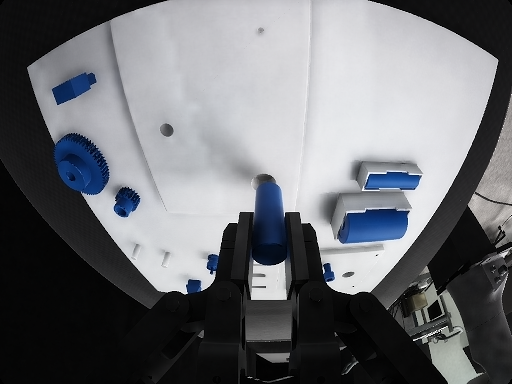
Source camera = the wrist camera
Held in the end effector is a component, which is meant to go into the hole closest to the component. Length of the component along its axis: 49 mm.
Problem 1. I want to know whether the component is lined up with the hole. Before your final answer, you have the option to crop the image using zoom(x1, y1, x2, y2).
zoom(200, 160, 370, 330)
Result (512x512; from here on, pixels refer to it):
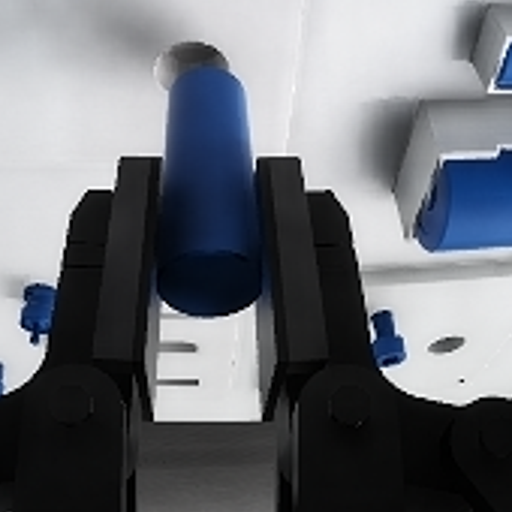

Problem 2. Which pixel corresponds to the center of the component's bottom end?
[207, 99]

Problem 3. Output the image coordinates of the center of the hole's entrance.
[192, 71]

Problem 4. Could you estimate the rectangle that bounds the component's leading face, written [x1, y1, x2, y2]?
[167, 65, 246, 130]

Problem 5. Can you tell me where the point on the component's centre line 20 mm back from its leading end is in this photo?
[208, 161]

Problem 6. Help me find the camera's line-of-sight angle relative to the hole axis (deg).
40°

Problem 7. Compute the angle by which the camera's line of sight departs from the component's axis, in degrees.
34°

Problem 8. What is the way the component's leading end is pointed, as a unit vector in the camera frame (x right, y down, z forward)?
[0.04, -0.56, 0.83]

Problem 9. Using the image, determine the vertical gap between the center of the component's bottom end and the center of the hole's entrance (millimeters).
14.5 mm

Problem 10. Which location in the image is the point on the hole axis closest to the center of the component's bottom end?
[191, 116]

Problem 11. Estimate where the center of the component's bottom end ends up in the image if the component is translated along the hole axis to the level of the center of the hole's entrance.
[206, 54]

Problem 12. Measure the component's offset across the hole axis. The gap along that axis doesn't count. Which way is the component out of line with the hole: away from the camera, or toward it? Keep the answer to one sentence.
It is out of line toward the camera.

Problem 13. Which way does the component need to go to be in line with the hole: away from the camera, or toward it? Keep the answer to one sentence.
It needs to go away from the camera.

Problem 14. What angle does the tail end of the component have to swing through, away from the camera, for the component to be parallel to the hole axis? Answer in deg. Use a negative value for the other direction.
+8

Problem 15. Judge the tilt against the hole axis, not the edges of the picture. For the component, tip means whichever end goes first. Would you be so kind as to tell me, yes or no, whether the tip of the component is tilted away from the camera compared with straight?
Yes

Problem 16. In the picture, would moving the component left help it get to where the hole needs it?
Yes

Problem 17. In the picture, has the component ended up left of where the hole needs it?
No
